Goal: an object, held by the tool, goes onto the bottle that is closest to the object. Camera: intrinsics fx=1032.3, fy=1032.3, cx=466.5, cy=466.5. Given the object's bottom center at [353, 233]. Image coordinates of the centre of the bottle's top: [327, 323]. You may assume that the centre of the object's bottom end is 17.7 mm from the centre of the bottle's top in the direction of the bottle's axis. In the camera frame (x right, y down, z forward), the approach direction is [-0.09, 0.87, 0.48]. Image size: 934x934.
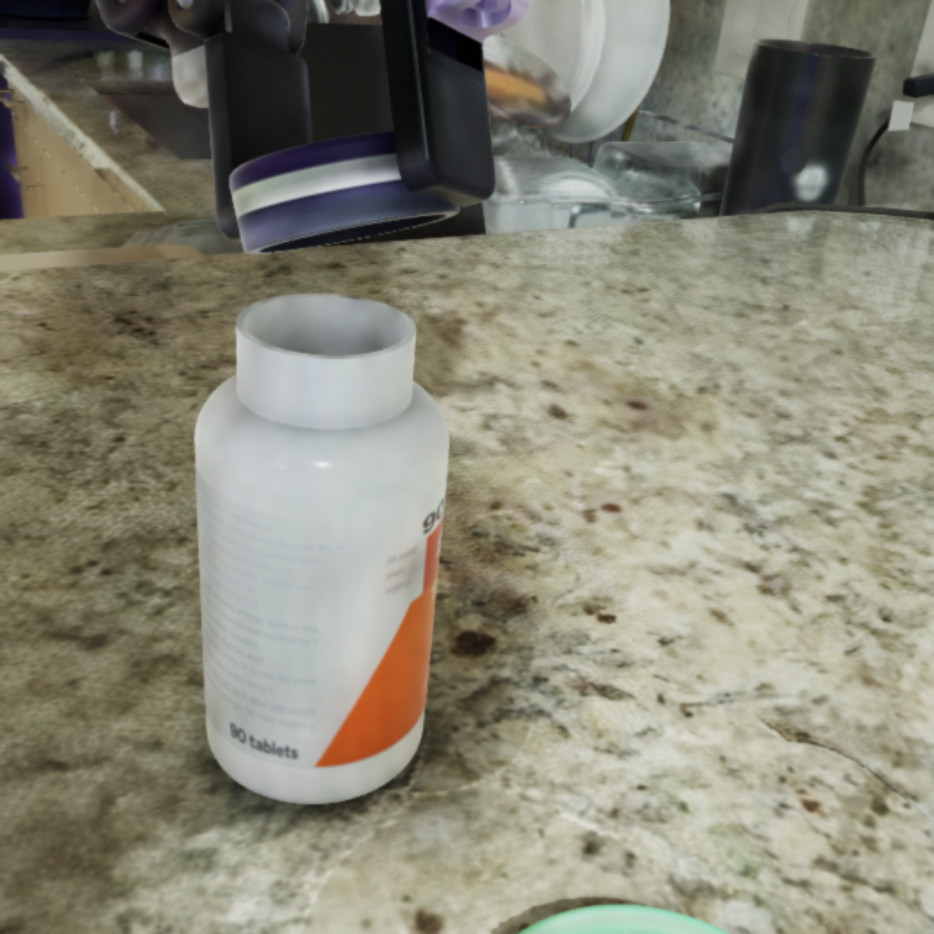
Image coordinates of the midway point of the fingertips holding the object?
[355, 223]
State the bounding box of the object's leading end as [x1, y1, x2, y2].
[244, 211, 460, 255]
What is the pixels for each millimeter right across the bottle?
5.3
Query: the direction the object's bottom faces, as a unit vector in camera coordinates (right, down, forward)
[0.19, 0.97, 0.18]
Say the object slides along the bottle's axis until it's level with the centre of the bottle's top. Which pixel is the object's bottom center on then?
[350, 324]
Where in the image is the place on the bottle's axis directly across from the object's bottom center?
[329, 232]
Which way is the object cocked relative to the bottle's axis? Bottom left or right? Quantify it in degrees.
Right, 14°
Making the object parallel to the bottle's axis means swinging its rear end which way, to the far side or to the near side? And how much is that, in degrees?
Near side, 20°
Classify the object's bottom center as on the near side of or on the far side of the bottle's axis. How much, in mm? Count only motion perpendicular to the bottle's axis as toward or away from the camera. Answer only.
Far side, 0.2 mm
